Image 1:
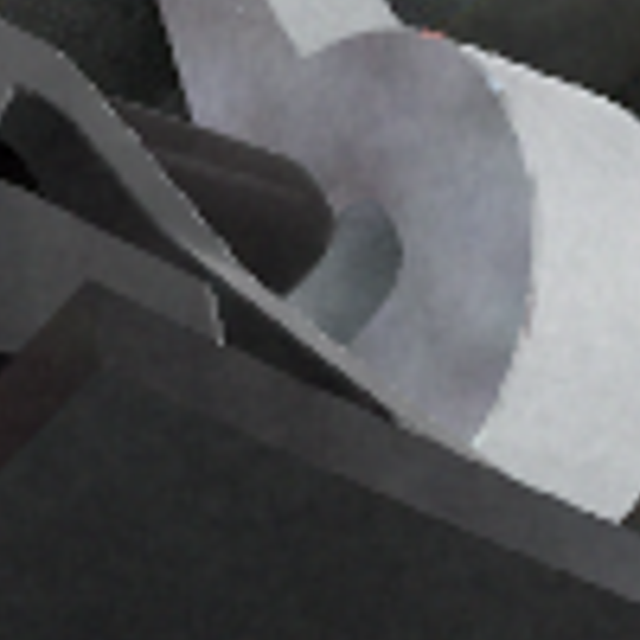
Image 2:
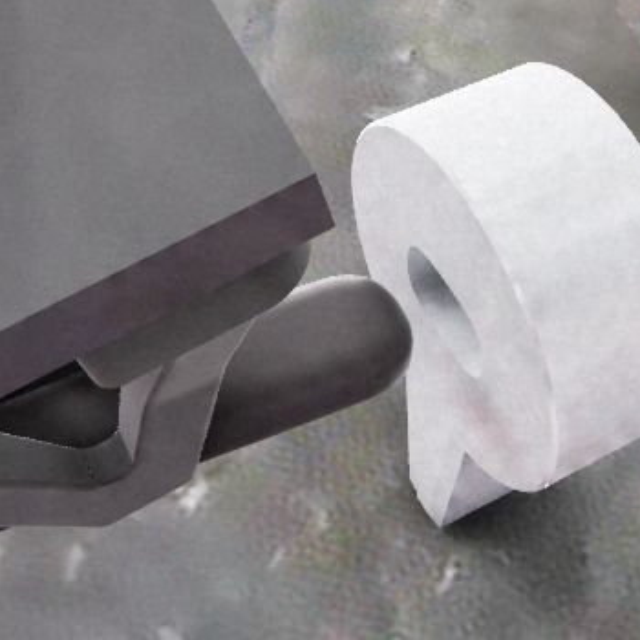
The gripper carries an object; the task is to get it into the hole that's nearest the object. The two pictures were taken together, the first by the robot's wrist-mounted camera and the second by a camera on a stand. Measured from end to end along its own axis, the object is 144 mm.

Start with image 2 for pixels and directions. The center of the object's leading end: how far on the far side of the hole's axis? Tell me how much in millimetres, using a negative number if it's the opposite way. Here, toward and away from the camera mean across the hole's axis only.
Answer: 2
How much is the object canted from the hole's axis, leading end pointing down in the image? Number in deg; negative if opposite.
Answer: 3.5
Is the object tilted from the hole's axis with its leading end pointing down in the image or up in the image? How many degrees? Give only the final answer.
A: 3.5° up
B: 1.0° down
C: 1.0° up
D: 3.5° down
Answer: D
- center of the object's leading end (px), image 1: [303, 256]
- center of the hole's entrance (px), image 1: [330, 291]
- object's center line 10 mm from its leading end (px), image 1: [233, 234]
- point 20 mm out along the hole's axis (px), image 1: [182, 249]
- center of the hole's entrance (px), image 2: [443, 311]
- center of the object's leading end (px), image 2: [402, 317]
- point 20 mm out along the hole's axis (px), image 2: [320, 367]
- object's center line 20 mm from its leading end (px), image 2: [274, 365]
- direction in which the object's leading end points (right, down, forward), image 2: [0.86, -0.32, 0.39]
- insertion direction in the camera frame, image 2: [0.85, -0.38, 0.37]
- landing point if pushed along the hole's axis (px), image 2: [434, 303]
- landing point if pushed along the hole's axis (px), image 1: [341, 267]
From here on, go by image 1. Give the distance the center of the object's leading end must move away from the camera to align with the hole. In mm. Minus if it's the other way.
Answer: 1
